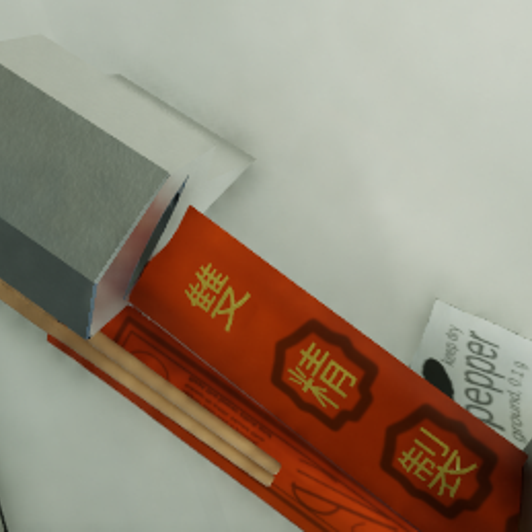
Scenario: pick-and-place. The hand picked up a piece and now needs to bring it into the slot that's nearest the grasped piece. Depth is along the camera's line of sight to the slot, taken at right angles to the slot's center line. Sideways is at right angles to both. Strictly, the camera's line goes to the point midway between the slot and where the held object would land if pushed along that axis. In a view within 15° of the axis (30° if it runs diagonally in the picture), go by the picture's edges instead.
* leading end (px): [155, 252]
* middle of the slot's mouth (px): [154, 239]
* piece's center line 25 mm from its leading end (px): [249, 324]
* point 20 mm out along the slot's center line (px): [234, 292]
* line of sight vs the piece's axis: 79°
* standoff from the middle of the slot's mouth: 1 mm
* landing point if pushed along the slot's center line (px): [153, 250]
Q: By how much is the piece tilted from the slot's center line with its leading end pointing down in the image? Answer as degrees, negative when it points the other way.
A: -3
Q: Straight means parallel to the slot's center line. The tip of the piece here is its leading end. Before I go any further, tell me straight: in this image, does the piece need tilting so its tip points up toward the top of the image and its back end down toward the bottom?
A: No
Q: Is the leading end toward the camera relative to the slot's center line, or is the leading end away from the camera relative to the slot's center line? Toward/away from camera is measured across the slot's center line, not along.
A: away
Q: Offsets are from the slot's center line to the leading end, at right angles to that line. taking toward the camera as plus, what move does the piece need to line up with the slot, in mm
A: +5 mm
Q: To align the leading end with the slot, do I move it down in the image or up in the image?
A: up
